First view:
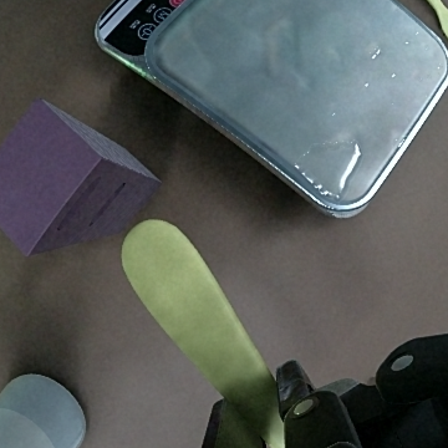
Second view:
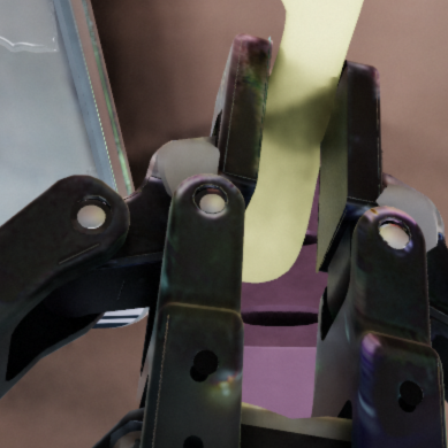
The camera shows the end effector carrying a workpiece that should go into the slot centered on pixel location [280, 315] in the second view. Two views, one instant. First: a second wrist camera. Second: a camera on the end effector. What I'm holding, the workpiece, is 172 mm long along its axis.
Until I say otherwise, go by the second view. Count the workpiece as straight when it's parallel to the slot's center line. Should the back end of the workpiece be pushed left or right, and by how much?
Left, 12°
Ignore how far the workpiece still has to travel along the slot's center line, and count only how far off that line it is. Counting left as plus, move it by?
-9.5 mm
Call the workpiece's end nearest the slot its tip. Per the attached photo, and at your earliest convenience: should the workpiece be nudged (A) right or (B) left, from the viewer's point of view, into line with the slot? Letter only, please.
A
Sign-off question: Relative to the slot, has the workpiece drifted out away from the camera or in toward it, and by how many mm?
In toward the camera, 5.0 mm
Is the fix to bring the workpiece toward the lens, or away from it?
Away from the lens, 5.0 mm.
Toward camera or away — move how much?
5.0 mm away from the camera.
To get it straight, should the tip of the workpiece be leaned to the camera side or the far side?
Lean it 11° to the camera side.
